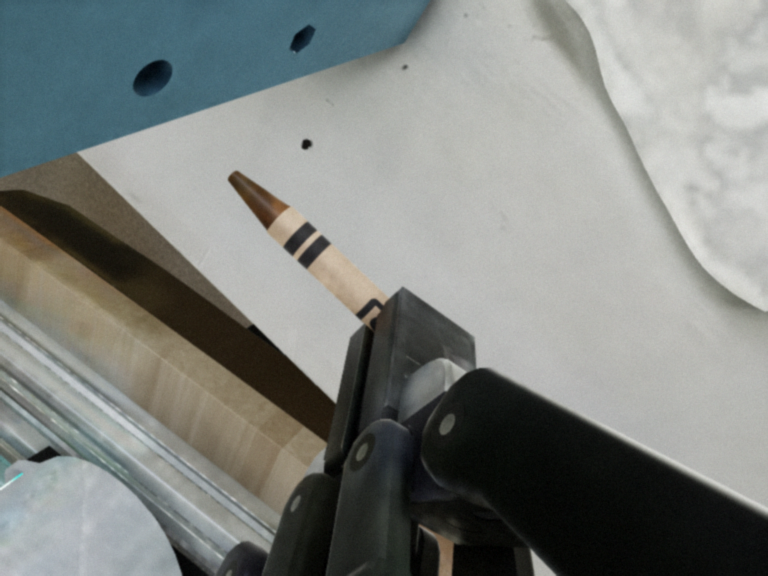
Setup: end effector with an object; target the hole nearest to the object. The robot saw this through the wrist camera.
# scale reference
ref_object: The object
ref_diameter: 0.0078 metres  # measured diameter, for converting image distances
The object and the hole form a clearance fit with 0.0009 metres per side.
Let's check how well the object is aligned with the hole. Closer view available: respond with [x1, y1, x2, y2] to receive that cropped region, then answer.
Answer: [70, 0, 350, 280]
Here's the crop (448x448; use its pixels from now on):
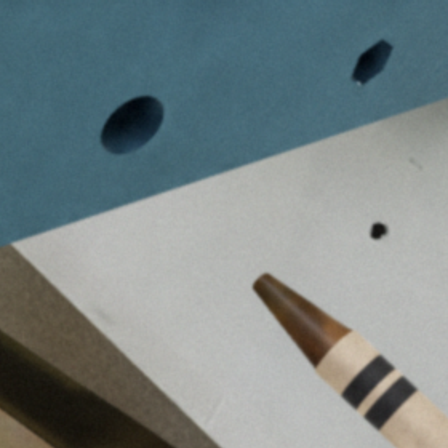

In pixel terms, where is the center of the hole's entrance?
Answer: (133, 125)

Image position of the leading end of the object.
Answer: (259, 279)

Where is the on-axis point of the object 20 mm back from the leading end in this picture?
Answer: (370, 384)

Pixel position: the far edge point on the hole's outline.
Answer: (147, 142)

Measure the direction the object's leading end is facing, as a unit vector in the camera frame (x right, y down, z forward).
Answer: [-0.73, -0.69, -0.06]

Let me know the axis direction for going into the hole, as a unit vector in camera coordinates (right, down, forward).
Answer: [-0.68, -0.73, 0.05]

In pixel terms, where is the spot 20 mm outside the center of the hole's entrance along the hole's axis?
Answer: (233, 235)

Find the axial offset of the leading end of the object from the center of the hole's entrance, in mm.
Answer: 26 mm

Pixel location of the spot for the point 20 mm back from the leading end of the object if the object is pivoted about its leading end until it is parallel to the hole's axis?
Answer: (360, 389)

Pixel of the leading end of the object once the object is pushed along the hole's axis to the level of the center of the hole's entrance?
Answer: (129, 139)

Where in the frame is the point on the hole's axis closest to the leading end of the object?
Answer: (264, 268)

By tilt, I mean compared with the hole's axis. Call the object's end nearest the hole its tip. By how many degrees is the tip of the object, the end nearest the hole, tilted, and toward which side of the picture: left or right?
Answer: 4° to the left

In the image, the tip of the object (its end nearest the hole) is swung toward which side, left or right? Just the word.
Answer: left

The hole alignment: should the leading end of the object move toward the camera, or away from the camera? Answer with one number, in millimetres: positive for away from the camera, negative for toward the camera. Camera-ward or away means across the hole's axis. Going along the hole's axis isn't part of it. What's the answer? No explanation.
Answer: -2

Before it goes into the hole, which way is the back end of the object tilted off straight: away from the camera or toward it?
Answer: The back end is tilted 6° away from the camera.

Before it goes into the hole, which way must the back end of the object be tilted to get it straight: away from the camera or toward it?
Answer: The back end must be tilted 6° toward the camera.
